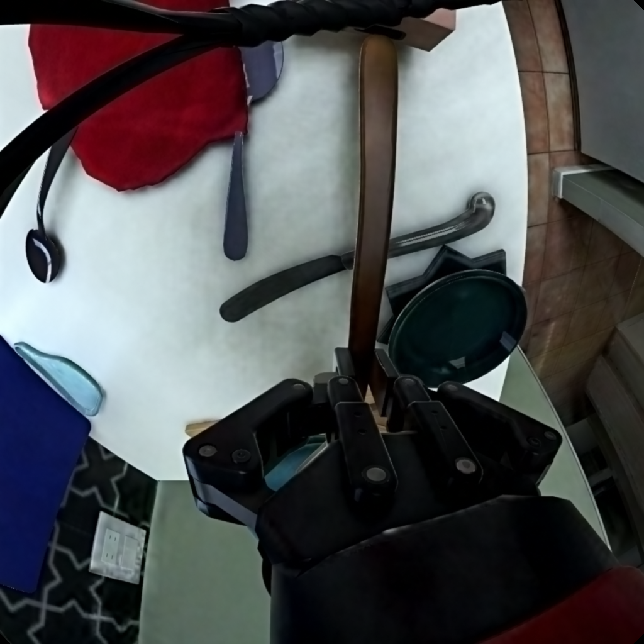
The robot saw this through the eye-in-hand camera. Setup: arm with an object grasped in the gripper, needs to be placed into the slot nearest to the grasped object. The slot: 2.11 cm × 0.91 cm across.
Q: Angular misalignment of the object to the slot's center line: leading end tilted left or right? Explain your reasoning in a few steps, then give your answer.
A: Leading end at (379, 35)
50 mm back along its center line: (376, 124)
If it were straight, that would be at (368, 123)
The difference has a component of 7.8 px right
At about 2.18 px/mm, that's 7.8 / 2.18 = 3.6 mm
Its back end leans asin(3.6 / 50) = 4° that way, so its leading end points left
=> left
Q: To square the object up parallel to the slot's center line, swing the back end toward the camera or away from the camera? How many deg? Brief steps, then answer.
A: Leading end at (379, 35)
50 mm back along its center line: (376, 124)
If it were straight, that would be at (368, 123)
The difference has a component of 0.3 px toward the camera
At about 0.48 px/mm, that's 0.3 / 0.48 = 0.6 mm
Its back end leans asin(0.6 / 50) = 1° that way, so its leading end points away from the camera
=> away, 1 deg
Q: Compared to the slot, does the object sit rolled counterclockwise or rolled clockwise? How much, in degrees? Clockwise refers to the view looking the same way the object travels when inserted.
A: counterclockwise, 2 deg
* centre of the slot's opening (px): (380, 30)
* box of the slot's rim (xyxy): [357, 23, 402, 38]
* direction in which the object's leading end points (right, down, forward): [0.05, -0.92, -0.39]
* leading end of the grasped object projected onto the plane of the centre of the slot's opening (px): (379, 34)
